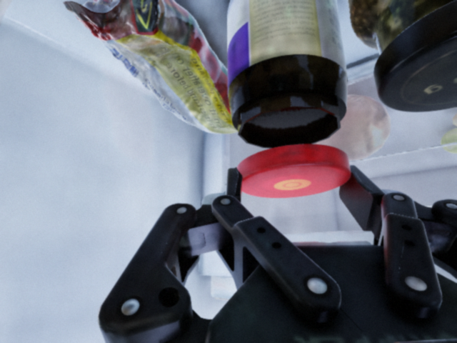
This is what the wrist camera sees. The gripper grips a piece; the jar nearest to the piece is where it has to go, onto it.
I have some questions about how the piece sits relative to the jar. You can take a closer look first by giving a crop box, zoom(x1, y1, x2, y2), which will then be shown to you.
zoom(200, 30, 380, 210)
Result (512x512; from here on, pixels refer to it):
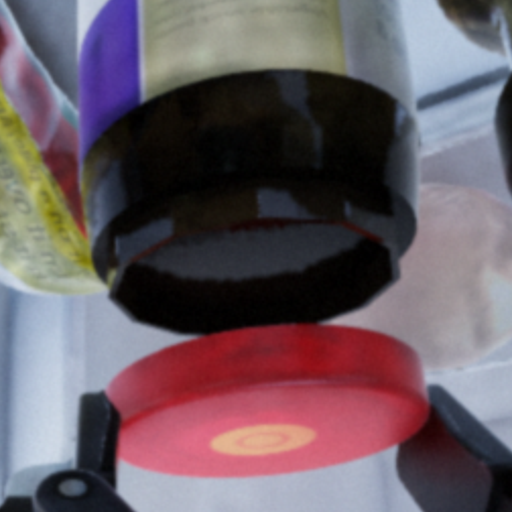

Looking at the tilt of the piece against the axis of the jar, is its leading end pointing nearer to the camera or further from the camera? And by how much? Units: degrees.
4 deg further

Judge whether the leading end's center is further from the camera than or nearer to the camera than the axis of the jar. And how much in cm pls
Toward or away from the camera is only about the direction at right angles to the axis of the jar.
1.11 cm further

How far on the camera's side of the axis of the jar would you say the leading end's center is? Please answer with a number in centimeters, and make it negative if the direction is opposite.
-1.11

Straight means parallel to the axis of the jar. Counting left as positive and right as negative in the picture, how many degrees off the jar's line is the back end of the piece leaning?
-2°

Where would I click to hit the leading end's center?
(256, 390)

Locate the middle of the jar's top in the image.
(250, 288)

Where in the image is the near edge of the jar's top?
(245, 218)

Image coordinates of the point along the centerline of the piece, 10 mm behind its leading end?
(262, 435)

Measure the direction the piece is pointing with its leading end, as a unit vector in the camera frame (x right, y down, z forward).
[-0.03, -0.94, 0.34]

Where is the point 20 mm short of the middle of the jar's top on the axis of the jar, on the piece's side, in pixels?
(256, 383)

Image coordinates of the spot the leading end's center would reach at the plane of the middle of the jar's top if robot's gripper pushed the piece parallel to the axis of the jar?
(251, 309)
